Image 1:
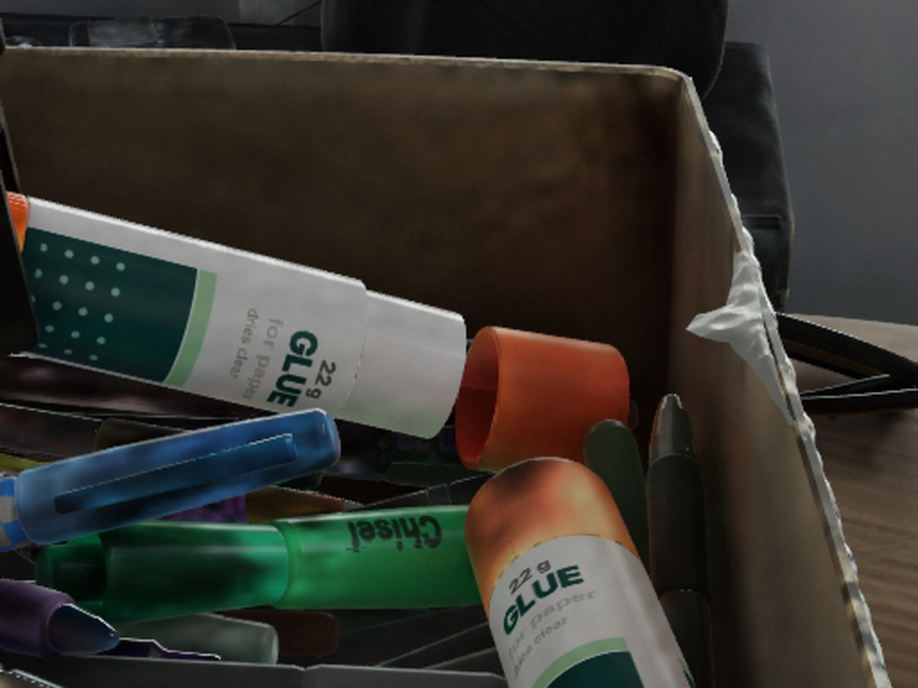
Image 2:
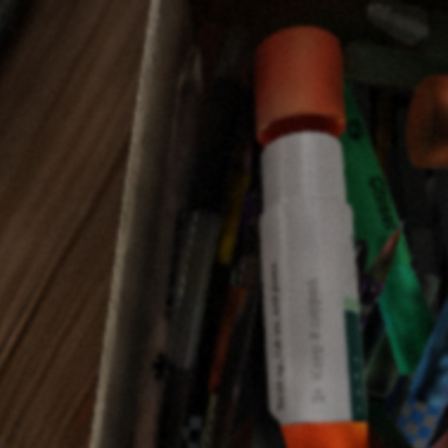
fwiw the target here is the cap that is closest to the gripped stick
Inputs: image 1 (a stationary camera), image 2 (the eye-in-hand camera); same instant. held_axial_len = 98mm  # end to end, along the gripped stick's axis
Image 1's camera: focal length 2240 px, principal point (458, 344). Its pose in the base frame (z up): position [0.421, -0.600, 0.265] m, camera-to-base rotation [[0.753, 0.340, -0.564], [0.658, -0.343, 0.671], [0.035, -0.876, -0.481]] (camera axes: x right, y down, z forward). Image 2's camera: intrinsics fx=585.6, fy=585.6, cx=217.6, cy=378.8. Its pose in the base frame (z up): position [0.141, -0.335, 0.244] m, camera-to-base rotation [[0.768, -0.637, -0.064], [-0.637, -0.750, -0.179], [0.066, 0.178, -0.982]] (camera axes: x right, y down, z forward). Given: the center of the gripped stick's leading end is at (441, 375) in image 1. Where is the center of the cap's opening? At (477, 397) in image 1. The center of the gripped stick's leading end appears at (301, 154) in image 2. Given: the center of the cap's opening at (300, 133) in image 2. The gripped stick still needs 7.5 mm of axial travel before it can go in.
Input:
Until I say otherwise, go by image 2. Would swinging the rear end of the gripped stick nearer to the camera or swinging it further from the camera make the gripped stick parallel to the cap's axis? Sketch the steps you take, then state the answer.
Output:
If it were straight, the gripped stick would be seen about 67° from end-on
It's seen about 61° from end-on
Its rear end leans 67 - 61 = 6° nearer to the camera, so its leading end points further from the camera
Answer: Further
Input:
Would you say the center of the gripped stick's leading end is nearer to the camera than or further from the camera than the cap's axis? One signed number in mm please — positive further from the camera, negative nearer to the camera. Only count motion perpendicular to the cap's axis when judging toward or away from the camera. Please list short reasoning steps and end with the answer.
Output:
Image 2: leading end at (301, 154), cap at (300, 133)
Image 1: leading end at (441, 375), cap at (477, 397)
Let g be the gap along the axis, d the offset away from image 2's camera, and s the offset to the right in image 2
s ≈ 0.0 mm
In image 2 it looks 5.6 mm out along the axis: 0.91 g + 0.42 d = 5.6
In image 1 it looks -3.0 mm across the axis (down is positive): 0.96 d + 0.27 s = -3.0
Solving: g = 7.6 mm, d = -3.1 mm
Answer: -3.1
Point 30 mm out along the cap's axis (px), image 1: (317, 375)
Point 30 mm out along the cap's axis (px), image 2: (304, 232)
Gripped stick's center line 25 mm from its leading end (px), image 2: (306, 235)
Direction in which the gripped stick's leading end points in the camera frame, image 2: [-0.04, -0.99, 0.14]
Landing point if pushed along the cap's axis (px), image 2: (300, 129)
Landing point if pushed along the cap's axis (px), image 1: (480, 381)
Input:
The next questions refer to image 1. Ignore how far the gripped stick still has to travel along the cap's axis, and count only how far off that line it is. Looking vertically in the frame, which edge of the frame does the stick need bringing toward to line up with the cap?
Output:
The bottom edge
